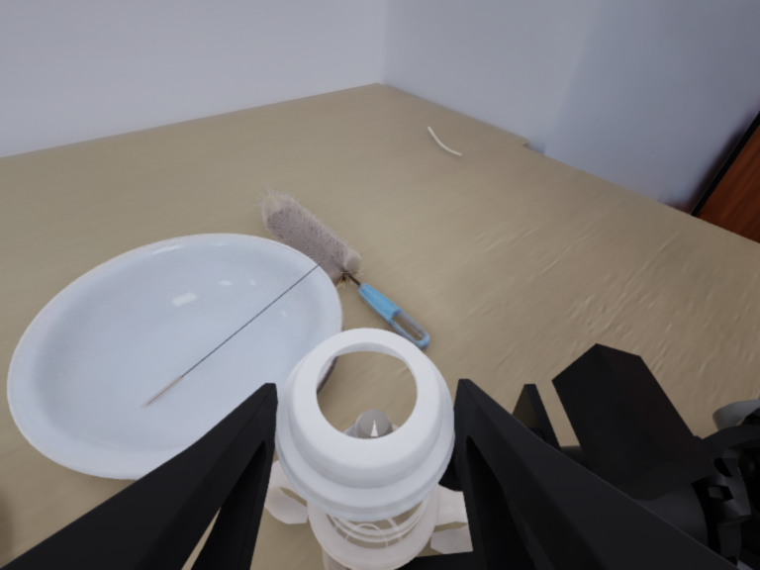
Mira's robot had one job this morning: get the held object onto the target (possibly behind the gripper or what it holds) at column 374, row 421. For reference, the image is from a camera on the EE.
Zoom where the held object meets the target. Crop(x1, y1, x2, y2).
crop(260, 290, 540, 570)
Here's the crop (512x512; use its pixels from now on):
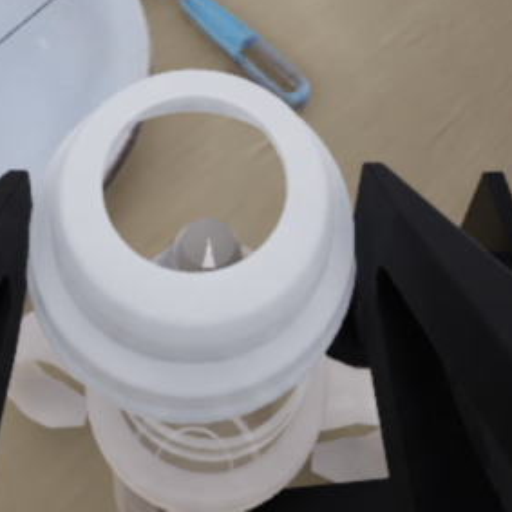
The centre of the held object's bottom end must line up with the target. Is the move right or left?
Right
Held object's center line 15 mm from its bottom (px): (194, 202)
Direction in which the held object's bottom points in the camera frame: [-0.05, 0.62, 0.78]
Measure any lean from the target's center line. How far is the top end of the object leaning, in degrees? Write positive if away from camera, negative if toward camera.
-9°
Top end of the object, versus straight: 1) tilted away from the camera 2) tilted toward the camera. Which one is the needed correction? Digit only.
1
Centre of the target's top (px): (209, 239)
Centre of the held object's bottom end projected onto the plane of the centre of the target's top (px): (190, 270)
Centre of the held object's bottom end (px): (192, 239)
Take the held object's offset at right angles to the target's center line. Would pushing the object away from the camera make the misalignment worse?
No
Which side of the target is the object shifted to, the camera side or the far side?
The camera side, 6 mm.
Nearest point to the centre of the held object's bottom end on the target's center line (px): (212, 208)
